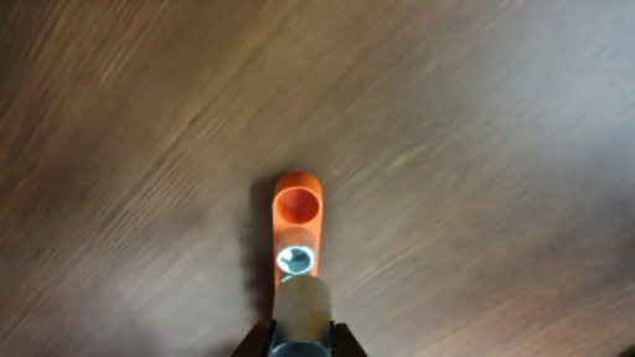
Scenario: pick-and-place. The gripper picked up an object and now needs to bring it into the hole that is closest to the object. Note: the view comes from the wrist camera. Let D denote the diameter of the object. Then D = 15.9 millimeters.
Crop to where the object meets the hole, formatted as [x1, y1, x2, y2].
[150, 57, 450, 357]
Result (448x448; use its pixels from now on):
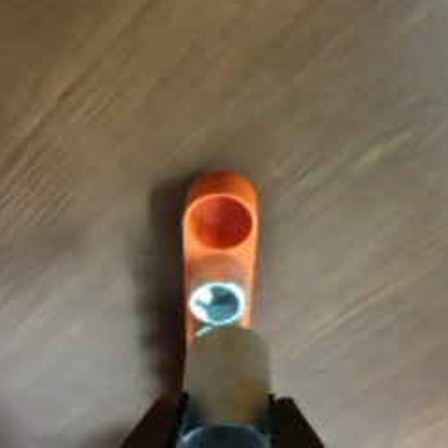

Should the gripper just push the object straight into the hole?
Not yet. Move the object 3.1 mm left and 2.3 mm towards the camera. Then slide it straight in.

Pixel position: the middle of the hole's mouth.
[220, 223]

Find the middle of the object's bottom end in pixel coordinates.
[228, 353]

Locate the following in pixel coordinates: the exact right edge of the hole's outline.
[252, 224]

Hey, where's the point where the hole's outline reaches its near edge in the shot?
[221, 196]

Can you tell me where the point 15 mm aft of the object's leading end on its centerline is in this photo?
[226, 422]

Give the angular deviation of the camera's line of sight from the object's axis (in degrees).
47.8°

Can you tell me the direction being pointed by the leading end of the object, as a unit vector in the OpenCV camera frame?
[-0.01, -0.51, 0.86]

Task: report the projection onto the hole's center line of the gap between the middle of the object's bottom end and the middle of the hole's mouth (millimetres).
39.8 mm

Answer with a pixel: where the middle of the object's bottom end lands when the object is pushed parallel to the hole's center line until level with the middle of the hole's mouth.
[232, 231]

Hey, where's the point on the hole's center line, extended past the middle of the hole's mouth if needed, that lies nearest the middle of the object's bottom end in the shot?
[212, 344]

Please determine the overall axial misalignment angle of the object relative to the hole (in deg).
0.5°
